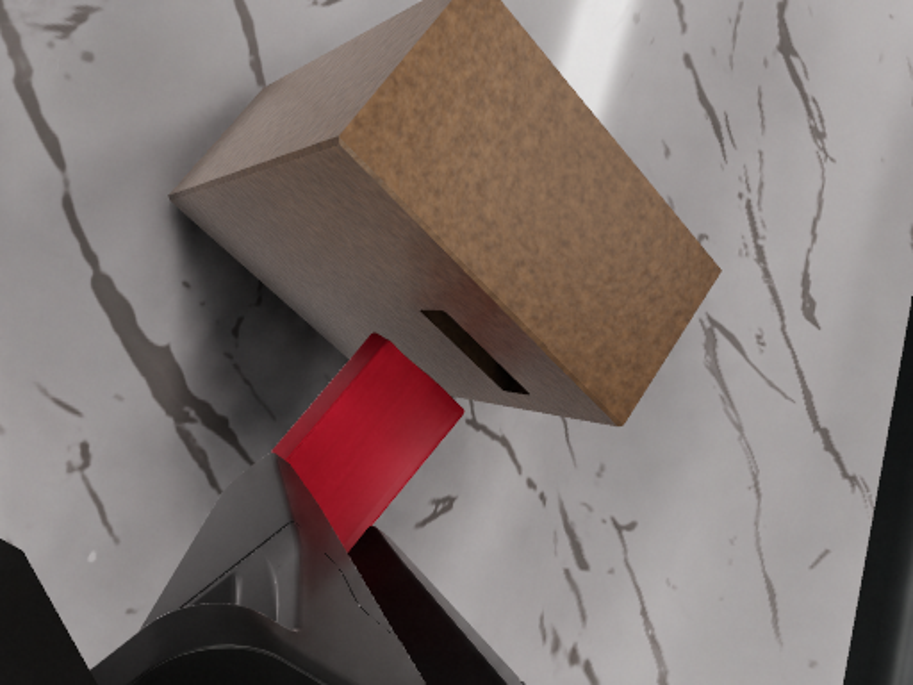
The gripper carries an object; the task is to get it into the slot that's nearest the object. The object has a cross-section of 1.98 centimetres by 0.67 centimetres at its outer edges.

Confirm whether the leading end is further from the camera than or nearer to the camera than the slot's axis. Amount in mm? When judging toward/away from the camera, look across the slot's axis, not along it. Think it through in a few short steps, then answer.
Leading end at (421, 370), slot at (475, 352)
Gap along the axis ≈ 6.5 mm
Pushed straight in, it lands at (443, 339)
Its miss has a component of 8.0 px further from the camera
Scale that way ≈ 1.76 px/mm
Offset = 8.0 / 1.76 = 4.5 mm
Answer: further, 4.5 mm
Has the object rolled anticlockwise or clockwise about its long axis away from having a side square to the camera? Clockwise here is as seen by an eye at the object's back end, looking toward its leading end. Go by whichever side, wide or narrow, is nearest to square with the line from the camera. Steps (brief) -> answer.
Across its leading end, its midline runs from (381, 333) to (459, 405)
Square to the camera, that would run from (375, 332) to (467, 409)
So it's rolled about 29° clockwise
Answer: clockwise
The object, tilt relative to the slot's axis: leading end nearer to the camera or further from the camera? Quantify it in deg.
nearer, 10 deg
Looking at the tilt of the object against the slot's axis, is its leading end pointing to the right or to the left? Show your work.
Leading end at (421, 370)
20 mm back along its center line: (342, 465)
If it were straight, that would be at (349, 469)
The difference has a component of 8.6 px to the left
At about 6.26 px/mm, that's 8.6 / 6.26 = 1.4 mm
Its back end leans asin(1.4 / 20) = 4° that way, so its leading end points to the right
Answer: right
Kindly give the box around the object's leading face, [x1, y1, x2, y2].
[373, 329, 468, 410]
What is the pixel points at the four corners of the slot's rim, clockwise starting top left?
(418, 309), (444, 310), (531, 395), (503, 391)
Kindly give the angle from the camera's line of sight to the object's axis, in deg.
85 deg
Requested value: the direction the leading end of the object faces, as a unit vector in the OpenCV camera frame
[0.63, -0.76, 0.12]
